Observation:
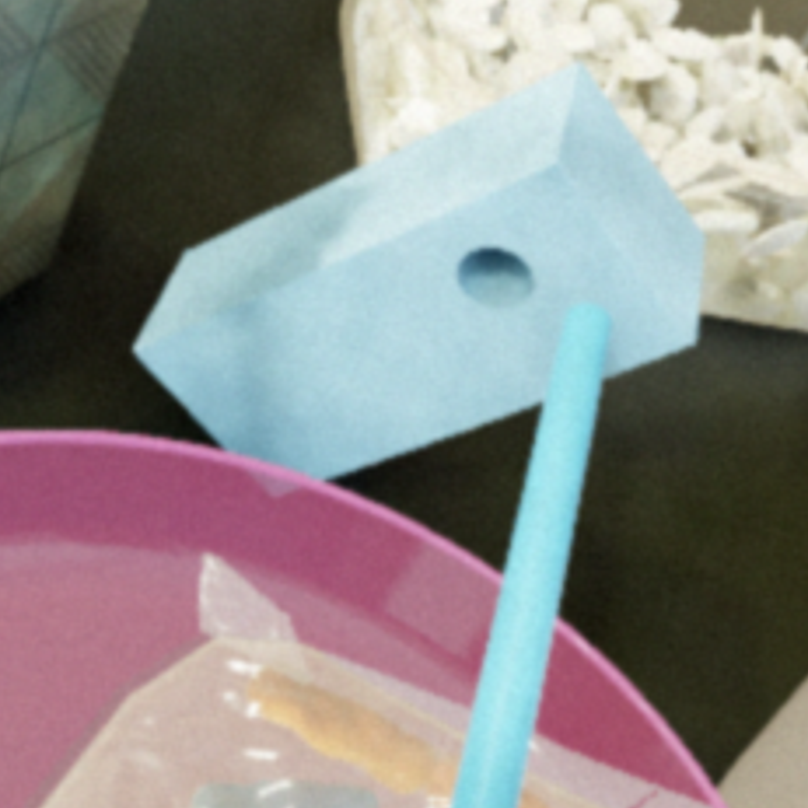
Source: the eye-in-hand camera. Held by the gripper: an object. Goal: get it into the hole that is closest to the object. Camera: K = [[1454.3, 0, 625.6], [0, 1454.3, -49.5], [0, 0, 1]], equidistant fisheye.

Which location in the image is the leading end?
[589, 317]

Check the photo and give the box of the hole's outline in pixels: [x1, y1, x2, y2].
[456, 247, 534, 308]

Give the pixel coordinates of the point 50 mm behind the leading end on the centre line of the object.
[530, 591]

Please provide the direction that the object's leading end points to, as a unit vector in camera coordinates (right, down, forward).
[0.12, -0.48, 0.87]

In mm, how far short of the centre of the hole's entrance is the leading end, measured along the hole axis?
11.5 mm

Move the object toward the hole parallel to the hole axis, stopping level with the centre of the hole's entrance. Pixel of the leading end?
[597, 268]

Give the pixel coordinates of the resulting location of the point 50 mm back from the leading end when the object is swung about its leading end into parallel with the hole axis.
[541, 581]

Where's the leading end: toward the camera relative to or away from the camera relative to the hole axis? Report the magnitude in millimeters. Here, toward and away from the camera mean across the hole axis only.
toward, 6.5 mm

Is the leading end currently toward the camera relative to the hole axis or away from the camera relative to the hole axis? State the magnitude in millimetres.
toward, 6.5 mm

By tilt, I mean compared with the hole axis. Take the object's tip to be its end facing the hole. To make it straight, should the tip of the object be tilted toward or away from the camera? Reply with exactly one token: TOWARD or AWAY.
AWAY
